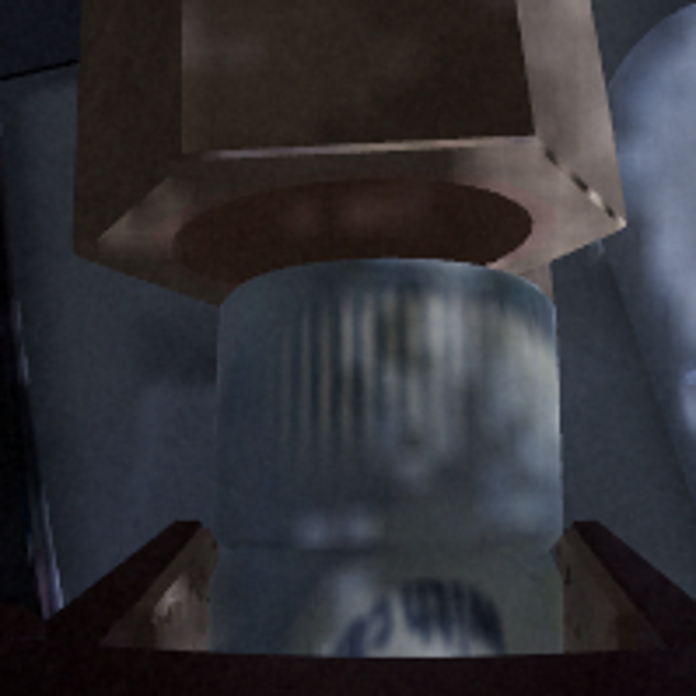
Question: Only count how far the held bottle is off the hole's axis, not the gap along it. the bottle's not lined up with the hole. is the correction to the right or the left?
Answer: to the left
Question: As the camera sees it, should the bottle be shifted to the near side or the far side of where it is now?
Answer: the near side
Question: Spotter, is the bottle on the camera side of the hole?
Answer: No
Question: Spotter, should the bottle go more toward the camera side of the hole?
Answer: Yes
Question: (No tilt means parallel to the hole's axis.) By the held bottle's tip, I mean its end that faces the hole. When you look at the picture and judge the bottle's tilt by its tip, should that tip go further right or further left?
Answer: The tip should go further left.
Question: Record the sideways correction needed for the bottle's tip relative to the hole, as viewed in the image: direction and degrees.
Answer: Left, 4°
